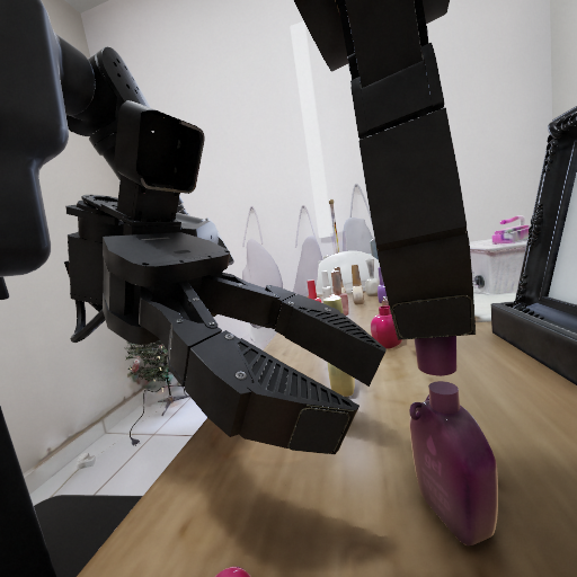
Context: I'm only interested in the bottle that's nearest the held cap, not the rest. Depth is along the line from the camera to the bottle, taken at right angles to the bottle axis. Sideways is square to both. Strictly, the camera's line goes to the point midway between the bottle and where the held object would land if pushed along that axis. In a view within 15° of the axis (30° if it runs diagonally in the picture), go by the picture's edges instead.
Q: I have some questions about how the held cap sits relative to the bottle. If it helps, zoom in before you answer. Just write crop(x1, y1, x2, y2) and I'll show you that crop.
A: crop(380, 320, 500, 440)
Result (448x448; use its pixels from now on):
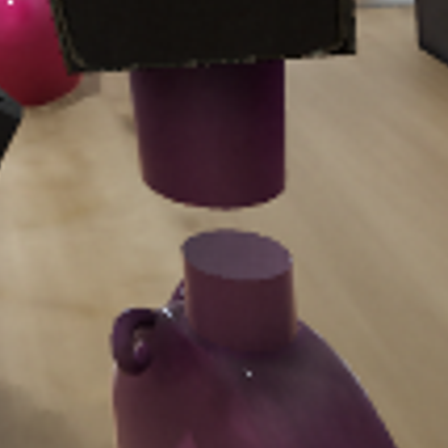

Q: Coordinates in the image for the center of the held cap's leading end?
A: (211,182)

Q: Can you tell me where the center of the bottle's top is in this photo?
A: (235,253)

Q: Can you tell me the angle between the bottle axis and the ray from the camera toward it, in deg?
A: 61°

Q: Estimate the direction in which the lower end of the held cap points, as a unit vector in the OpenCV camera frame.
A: [0.14, 0.98, 0.13]

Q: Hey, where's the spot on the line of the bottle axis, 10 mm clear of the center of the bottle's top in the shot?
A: (229,173)

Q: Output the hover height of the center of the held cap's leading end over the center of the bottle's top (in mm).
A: 8.6 mm

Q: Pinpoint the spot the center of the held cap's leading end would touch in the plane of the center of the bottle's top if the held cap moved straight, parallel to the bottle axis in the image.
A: (217,250)

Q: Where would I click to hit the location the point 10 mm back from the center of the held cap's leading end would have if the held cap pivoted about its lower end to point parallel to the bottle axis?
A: (204,101)

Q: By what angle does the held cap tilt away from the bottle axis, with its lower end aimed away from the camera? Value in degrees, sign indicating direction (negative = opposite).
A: -1

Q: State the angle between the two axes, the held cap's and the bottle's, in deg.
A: 1°
